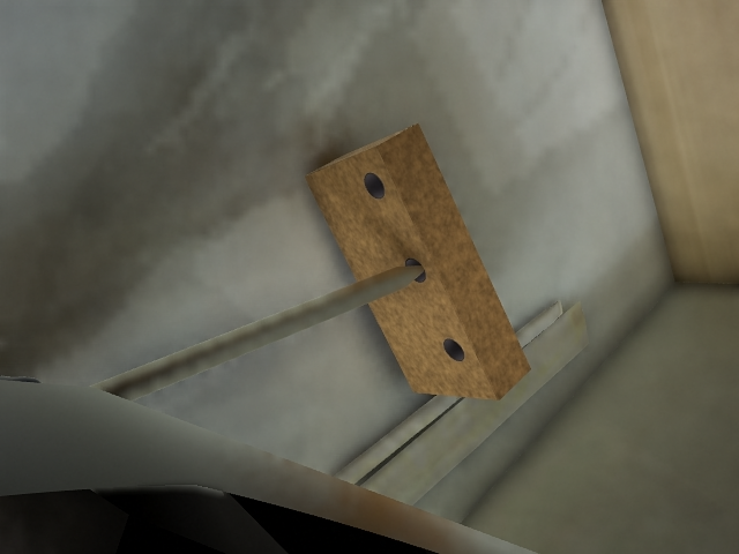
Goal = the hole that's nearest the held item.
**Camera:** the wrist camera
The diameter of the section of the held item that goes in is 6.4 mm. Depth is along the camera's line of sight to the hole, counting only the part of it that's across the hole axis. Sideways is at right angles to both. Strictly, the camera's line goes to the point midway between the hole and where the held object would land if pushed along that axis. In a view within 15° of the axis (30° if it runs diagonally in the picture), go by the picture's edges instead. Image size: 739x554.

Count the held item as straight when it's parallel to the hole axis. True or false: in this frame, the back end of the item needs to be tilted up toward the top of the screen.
False
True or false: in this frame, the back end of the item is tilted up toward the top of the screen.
True
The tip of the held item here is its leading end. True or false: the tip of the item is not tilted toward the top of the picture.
True
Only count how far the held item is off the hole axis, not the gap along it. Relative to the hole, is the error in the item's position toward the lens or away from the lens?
Toward the lens
